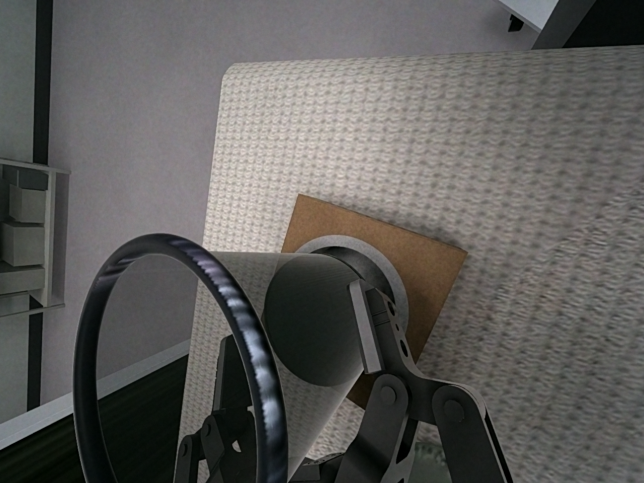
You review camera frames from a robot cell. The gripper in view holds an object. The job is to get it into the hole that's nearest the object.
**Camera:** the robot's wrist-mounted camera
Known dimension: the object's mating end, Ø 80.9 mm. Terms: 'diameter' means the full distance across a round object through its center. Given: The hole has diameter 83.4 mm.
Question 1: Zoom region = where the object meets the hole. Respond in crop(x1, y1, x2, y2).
crop(90, 93, 480, 483)
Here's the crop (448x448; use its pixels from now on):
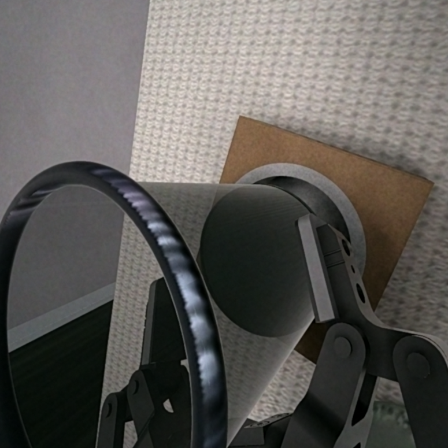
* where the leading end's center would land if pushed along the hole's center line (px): (277, 243)
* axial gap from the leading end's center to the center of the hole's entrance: 24.0 mm
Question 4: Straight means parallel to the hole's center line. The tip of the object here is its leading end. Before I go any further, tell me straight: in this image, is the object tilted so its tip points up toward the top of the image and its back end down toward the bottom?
No
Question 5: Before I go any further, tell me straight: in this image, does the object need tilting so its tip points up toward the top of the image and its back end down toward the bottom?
Yes
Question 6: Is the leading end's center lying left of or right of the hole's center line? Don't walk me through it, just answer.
left
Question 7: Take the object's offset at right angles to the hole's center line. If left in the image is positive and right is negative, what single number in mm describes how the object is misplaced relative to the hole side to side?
+3.7 mm
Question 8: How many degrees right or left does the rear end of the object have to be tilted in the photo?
3° right.
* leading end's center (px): (260, 256)
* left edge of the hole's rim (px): (226, 233)
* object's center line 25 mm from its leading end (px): (235, 268)
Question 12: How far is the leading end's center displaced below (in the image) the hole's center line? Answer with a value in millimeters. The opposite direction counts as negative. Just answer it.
2.0
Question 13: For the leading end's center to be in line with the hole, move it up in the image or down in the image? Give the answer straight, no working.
up
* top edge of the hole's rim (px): (282, 175)
